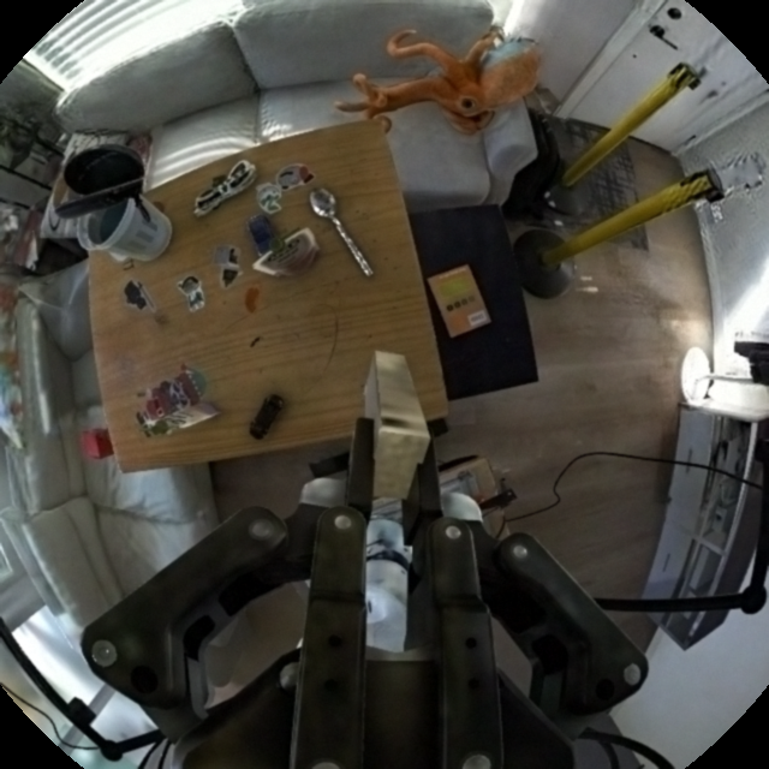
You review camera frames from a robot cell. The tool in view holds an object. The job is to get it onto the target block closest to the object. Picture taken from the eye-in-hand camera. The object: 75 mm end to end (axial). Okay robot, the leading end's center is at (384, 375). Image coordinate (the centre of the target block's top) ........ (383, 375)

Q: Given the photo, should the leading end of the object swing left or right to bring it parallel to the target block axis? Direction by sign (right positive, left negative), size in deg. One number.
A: 2
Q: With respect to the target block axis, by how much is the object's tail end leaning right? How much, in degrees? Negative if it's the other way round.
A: 2
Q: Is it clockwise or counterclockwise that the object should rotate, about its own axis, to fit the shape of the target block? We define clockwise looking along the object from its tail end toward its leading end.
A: Clockwise
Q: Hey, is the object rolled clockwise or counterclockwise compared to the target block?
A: Counterclockwise
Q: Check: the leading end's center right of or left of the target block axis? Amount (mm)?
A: Right, 0.2 mm
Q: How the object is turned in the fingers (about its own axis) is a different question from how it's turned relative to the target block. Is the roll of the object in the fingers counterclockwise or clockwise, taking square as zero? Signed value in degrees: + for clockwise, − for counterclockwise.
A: 1
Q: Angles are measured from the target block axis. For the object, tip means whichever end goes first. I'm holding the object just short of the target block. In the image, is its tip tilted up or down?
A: Up
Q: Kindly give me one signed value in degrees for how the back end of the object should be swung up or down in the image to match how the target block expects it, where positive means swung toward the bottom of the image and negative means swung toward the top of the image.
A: -19°
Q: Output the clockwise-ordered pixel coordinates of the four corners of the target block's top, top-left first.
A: (376, 347), (404, 355), (391, 402), (362, 394)
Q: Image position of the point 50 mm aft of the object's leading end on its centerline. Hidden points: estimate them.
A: (391, 428)
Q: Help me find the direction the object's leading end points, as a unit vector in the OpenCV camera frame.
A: [-0.05, -0.40, 0.91]
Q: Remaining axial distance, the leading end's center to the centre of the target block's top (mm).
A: Hard to tell when looking along the axis: probably 0 to 7 mm. A look from the side would settle it.
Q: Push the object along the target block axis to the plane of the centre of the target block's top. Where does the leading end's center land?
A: (384, 375)
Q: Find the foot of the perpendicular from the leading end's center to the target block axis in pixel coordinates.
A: (383, 375)
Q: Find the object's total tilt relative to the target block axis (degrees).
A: 19°
